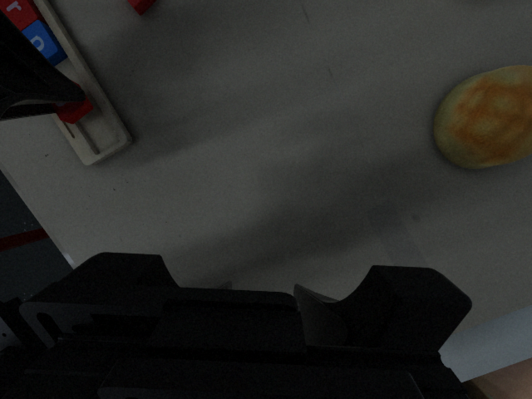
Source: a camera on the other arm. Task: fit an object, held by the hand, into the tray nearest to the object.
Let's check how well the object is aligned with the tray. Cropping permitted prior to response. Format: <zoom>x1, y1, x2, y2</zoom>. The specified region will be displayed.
<zoom>0, 40, 180, 220</zoom>
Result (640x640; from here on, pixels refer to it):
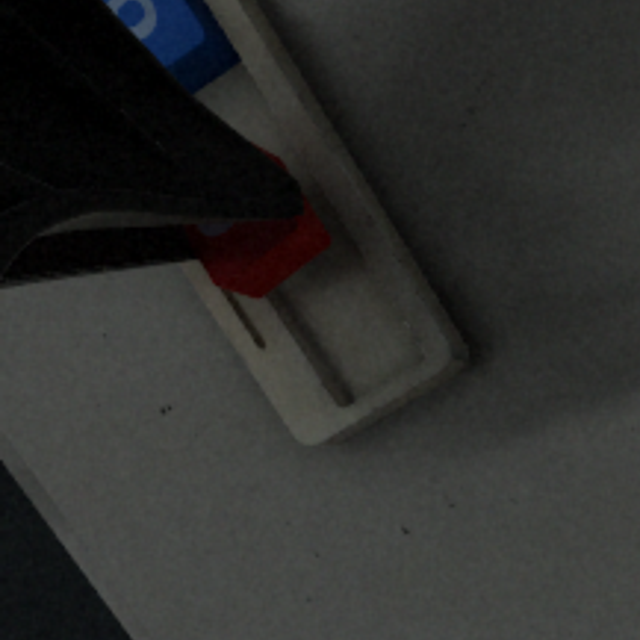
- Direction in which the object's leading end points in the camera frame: [0.07, -0.03, 1.00]
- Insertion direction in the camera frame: [0.02, -0.16, 0.99]
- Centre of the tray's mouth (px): (284, 229)
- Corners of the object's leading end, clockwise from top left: (200, 215), (279, 153), (335, 242), (255, 303)
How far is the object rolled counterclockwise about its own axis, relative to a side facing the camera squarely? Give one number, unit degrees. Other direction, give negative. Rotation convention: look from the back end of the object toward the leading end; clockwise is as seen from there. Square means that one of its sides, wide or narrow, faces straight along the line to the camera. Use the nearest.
-33.4
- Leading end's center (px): (267, 229)
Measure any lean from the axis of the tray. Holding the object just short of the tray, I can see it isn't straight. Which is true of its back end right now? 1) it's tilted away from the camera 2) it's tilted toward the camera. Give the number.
1
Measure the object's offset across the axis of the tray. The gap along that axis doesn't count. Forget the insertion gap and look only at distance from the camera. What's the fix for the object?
Move it toward the camera.
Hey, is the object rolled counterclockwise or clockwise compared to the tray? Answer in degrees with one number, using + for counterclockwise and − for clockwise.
5.6
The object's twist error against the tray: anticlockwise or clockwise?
The twist error is anticlockwise.
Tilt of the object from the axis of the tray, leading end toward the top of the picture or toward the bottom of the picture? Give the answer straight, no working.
Down
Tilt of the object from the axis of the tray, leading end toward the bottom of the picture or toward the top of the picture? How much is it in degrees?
Down, 5.9 deg
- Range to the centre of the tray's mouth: 29.1 cm
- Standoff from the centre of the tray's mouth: 3.3 mm
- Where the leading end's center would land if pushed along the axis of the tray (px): (279, 233)
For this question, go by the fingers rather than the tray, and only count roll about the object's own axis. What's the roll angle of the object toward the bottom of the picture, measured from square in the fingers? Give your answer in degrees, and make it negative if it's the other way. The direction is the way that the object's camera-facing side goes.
-14.8
